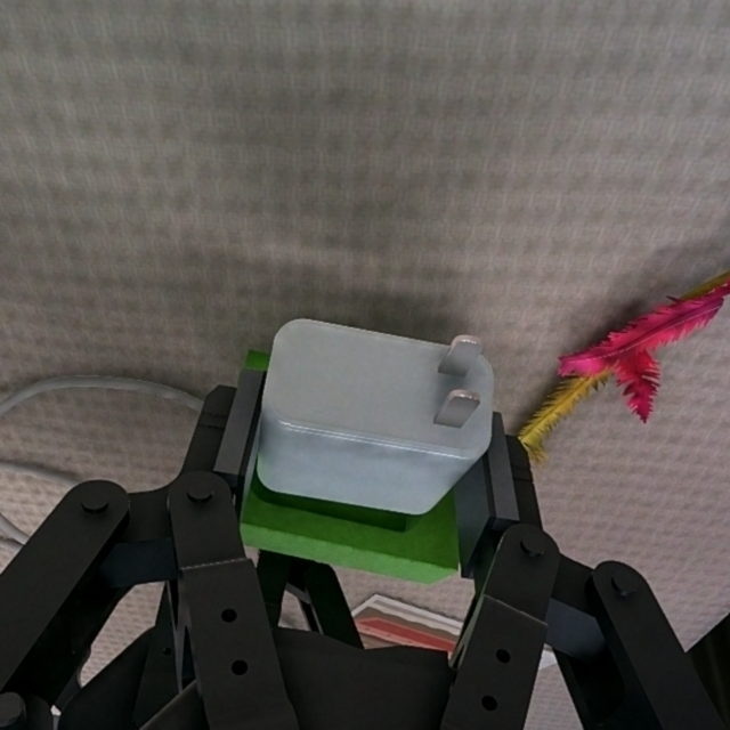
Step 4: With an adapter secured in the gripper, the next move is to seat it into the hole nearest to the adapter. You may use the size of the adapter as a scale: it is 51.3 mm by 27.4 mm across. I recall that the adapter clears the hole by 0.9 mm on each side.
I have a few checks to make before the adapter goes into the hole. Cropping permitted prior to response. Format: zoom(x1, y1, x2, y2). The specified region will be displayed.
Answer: zoom(200, 260, 550, 610)
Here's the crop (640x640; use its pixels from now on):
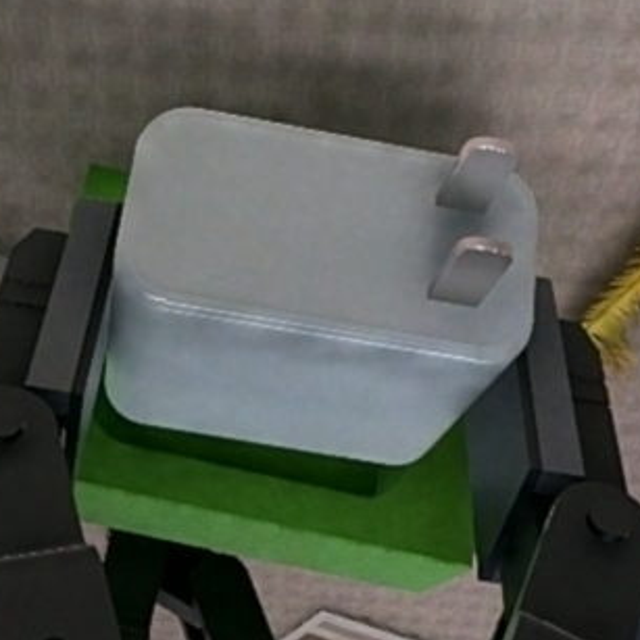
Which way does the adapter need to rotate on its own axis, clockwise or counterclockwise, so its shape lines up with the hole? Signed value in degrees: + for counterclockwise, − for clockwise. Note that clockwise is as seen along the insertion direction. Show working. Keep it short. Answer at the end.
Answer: Across its leading end, its midline runs from (114, 334) to (435, 389)
Matched to the hole, that would run from (116, 328) to (435, 395)
So it's rolled about 2° counterclockwise
=> -2
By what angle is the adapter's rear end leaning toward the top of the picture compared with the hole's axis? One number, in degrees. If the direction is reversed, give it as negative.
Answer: 1
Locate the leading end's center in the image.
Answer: (277, 362)
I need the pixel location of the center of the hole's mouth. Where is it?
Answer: (260, 384)
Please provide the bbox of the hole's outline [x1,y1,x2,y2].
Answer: [81, 266, 423, 505]
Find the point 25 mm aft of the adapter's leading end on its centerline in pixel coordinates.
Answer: (301, 305)
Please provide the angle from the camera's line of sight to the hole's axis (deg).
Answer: 19°
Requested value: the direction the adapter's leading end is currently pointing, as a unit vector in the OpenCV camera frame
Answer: [-0.16, 0.43, 0.89]
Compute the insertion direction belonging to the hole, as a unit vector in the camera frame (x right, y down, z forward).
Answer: [-0.22, 0.40, 0.89]
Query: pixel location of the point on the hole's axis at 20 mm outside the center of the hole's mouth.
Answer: (286, 348)
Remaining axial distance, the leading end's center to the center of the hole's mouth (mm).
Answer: 13.3 mm
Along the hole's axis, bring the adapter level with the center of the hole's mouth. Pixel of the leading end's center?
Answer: (260, 385)
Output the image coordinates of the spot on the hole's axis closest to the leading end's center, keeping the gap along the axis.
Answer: (277, 361)
